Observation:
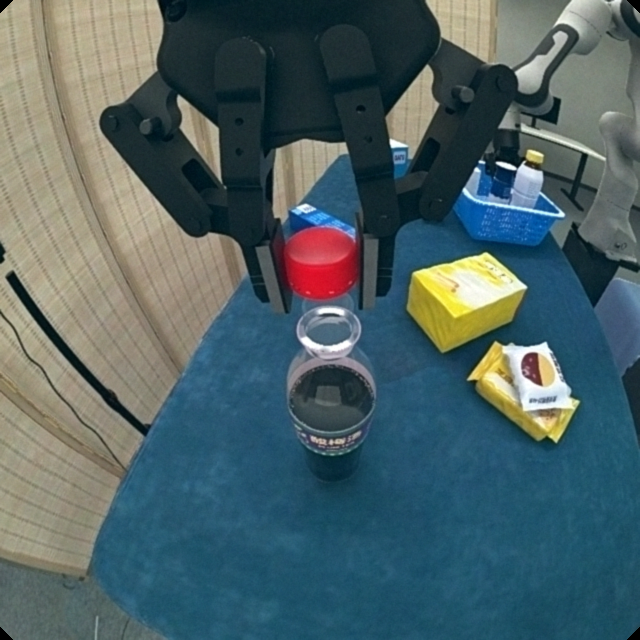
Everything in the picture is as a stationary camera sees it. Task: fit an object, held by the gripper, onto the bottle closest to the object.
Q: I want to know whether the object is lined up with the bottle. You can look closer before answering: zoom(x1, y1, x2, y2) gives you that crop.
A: zoom(250, 230, 410, 390)
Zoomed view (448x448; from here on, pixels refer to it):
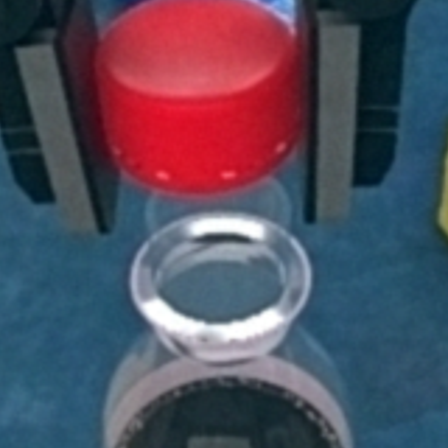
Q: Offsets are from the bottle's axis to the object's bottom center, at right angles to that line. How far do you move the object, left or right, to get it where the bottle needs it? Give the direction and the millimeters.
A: 1.8 mm right
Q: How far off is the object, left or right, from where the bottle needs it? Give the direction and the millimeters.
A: 1.8 mm left
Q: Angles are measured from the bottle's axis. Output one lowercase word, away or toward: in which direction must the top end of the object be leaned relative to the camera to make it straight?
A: away
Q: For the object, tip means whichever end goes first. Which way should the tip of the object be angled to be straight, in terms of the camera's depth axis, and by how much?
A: Toward the camera, 4°
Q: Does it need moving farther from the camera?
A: No.
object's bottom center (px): [202, 126]
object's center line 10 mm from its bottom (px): [198, 77]
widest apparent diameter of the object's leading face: 193 px
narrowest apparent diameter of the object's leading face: 129 px
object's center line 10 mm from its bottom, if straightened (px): [199, 74]
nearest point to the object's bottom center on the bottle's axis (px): [214, 132]
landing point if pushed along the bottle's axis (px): [206, 202]
